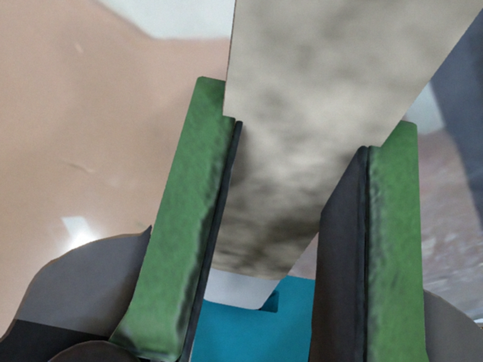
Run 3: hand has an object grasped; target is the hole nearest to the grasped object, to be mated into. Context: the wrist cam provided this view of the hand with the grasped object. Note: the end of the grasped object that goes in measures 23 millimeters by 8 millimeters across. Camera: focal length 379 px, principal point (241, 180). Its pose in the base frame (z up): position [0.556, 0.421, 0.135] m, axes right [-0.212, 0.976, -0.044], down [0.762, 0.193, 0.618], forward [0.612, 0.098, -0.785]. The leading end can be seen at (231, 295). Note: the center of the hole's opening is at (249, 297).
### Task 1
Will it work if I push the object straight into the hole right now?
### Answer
Not yet. Swing the object's rear end 2.8 degrees to the right and 6.1 degrees toward the bottom of the picture, pivoting on its leading end. Roll it 2.3 degrees anticlockwise, as seen from its rear end. Move the object 7.9 mm to the right. Then slide it straight in.
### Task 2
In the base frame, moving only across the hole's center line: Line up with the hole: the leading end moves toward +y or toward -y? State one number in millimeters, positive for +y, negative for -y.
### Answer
7.8
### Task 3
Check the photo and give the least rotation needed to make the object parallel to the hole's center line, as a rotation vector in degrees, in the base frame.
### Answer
[-2, 6, -3]
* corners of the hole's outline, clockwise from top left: (222, 280), (279, 290), (277, 313), (219, 303)
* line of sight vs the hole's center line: 13.7 degrees
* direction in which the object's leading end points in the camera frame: [-0.12, 0.51, 0.85]
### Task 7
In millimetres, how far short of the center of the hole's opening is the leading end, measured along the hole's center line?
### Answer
Hard to tell from nearly end-on: probably 0 to 12 mm. A look from the side would help.
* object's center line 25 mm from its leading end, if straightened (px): (243, 284)
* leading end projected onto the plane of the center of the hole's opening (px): (230, 296)
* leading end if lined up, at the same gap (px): (251, 295)
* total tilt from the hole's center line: 6.8 degrees
